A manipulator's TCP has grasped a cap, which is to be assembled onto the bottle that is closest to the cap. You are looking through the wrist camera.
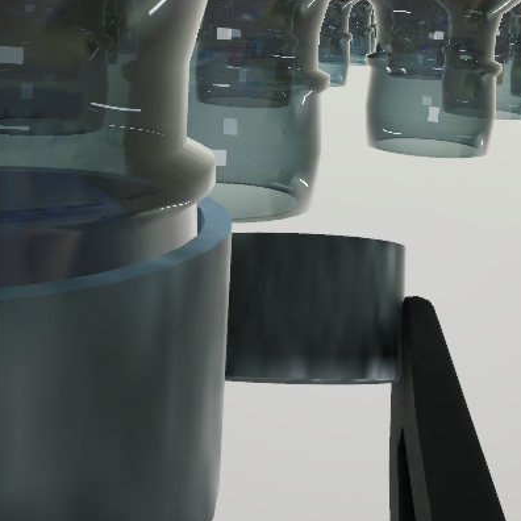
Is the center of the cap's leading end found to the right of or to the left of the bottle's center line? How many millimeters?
10.7 mm right
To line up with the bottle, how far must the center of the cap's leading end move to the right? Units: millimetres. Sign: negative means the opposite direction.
-10.7
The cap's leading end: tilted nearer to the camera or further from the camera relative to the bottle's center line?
Further
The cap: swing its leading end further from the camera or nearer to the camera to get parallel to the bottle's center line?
Nearer
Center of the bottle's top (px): x=221, y=199
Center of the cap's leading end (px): x=300, y=244
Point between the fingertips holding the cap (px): x=297, y=309
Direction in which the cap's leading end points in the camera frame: [0.03, -0.97, 0.24]
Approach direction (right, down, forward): [0.07, -0.99, -0.12]
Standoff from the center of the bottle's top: 5.5 mm
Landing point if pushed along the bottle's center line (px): x=303, y=204
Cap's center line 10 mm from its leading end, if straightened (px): x=296, y=316
